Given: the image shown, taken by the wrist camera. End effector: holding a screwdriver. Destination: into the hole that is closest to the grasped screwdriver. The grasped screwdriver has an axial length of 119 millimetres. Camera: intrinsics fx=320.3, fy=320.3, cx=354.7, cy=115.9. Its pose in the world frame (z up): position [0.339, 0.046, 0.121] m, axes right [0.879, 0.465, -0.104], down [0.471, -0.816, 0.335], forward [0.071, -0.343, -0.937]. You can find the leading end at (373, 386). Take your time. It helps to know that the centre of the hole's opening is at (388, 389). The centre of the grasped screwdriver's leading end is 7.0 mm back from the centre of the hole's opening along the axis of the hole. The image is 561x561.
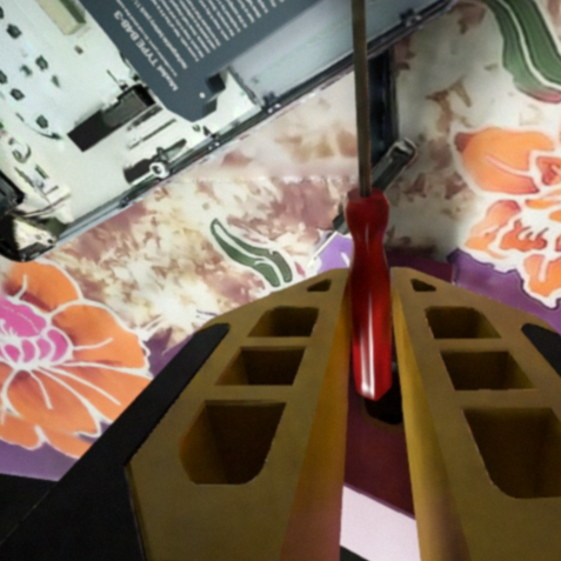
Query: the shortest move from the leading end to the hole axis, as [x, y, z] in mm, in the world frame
[3.5, 2.2, -3.5]
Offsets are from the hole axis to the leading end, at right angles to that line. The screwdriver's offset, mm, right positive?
-4 mm
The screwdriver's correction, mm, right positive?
4 mm
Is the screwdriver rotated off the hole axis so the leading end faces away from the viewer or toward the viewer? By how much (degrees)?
Toward, 6 degrees
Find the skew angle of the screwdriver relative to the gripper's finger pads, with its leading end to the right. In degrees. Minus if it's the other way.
0
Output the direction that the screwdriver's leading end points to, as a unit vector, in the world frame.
[0.51, -0.85, 0.10]
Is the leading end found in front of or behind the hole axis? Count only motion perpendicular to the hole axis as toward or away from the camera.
In front
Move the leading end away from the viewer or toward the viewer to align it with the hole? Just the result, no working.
Away
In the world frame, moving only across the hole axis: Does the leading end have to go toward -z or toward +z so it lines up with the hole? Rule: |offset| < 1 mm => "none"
-z
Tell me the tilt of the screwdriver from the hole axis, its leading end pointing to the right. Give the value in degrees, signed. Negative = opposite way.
-1
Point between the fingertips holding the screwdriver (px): (369, 283)
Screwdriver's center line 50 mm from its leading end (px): (366, 225)
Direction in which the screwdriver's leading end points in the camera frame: [0.04, 0.97, 0.24]
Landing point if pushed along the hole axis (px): (374, 402)
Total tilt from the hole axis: 6 degrees
